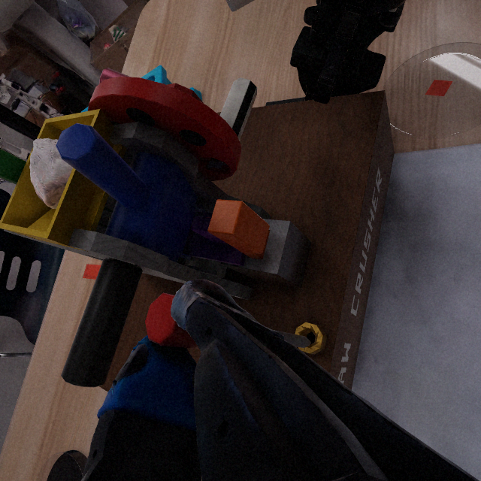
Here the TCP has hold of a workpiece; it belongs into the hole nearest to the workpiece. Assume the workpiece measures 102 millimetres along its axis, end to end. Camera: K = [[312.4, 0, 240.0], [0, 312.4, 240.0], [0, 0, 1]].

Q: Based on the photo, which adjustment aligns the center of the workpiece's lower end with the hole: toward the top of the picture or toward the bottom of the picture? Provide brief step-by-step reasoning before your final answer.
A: Leading end at (309,342), hole at (308,337)
Gap along the axis ≈ 2.6 mm
Pushed straight in, it lands at (310,343)
Its miss has a component of 5.0 px toward the bottom of the picture
Scale that way ≈ 1.88 px/mm
Offset = 5.0 / 1.88 = 2.7 mm
Answer: Up
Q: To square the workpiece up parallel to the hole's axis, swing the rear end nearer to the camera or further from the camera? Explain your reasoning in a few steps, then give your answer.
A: If it were straight, the workpiece would be seen about 17° from end-on
It's seen about 26° from end-on
Its rear end leans 26 - 17 = 9° further from the camera, so its leading end points nearer to the camera
Answer: Nearer
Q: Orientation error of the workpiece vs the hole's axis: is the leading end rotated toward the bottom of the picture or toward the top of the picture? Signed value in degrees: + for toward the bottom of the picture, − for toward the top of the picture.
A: +1
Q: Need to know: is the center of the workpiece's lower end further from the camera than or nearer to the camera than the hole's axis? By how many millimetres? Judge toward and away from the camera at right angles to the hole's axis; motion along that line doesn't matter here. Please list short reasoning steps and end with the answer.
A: Leading end at (309,342), hole at (308,337)
Gap along the axis ≈ 2.6 mm
Pushed straight in, it lands at (310,343)
Its miss has a component of 3.3 px nearer to the camera
Scale that way ≈ 1.78 px/mm
Offset = 3.3 / 1.78 = 1.9 mm
Answer: Nearer, 1.9 mm
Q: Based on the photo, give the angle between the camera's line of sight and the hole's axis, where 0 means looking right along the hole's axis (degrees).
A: 18 degrees
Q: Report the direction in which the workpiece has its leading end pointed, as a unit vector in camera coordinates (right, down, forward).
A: [0.61, 0.31, 0.73]
